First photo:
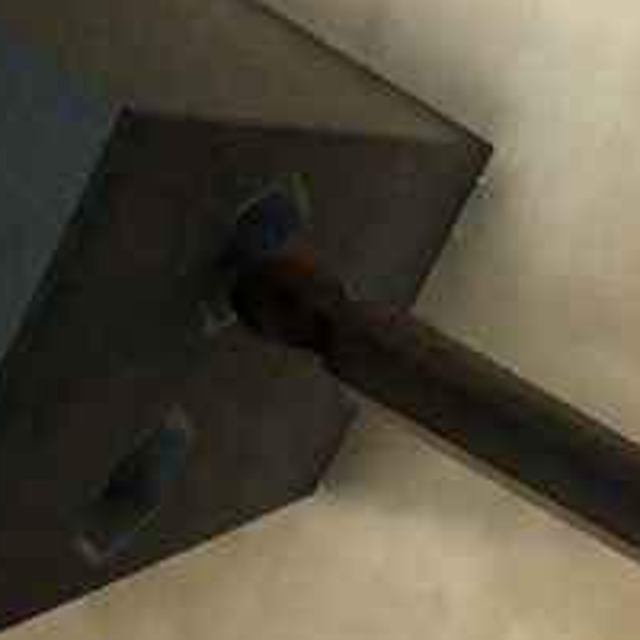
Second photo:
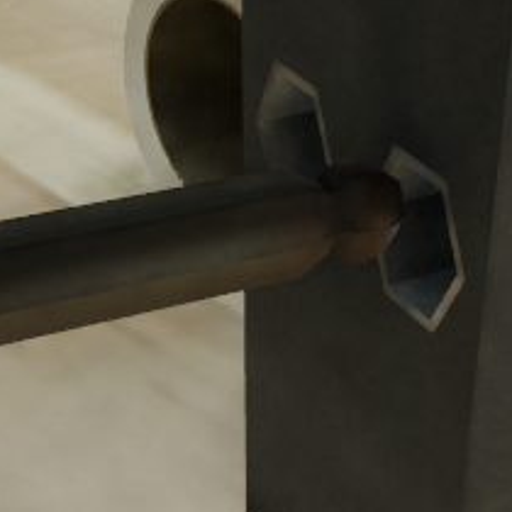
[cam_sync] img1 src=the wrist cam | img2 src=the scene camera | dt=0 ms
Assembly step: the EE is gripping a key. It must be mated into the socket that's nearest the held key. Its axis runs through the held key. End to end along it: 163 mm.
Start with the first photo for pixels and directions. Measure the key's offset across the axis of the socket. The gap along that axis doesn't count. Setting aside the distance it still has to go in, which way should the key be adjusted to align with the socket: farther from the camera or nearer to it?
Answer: Farther
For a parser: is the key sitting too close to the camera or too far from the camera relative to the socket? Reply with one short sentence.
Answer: It is too close to the camera.
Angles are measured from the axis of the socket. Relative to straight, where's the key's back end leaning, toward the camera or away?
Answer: It's leaning toward the camera.
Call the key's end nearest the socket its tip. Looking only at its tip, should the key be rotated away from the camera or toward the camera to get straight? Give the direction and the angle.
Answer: Toward the camera, 4°
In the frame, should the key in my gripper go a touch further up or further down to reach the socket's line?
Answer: up
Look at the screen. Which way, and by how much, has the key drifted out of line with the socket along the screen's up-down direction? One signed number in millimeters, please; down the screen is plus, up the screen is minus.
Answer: +2 mm
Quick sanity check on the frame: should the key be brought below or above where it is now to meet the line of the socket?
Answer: Above
